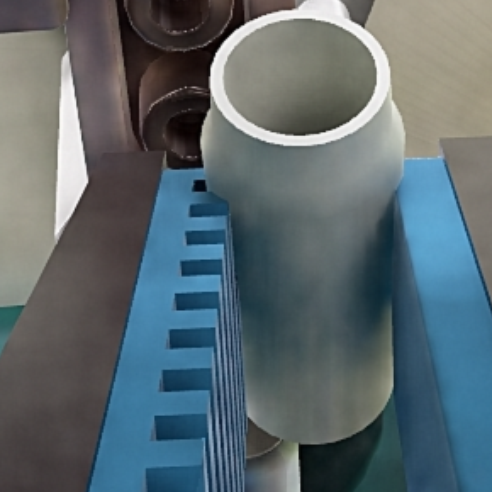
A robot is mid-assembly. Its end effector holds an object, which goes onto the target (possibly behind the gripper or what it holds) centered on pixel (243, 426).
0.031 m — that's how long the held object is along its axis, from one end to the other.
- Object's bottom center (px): (313, 375)
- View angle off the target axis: 46 deg
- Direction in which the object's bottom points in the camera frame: [0.00, 0.54, 0.84]
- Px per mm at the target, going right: 14.5
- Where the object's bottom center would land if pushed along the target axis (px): (315, 420)
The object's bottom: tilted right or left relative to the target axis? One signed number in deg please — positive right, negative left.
1
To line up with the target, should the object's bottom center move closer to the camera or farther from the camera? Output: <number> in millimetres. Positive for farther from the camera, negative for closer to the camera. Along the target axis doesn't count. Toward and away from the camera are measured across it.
-0.2
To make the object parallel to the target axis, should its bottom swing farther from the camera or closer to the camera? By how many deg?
Closer, 18 deg
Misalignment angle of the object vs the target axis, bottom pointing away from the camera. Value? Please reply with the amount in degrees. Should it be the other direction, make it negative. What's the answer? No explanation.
18
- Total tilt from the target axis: 18 deg
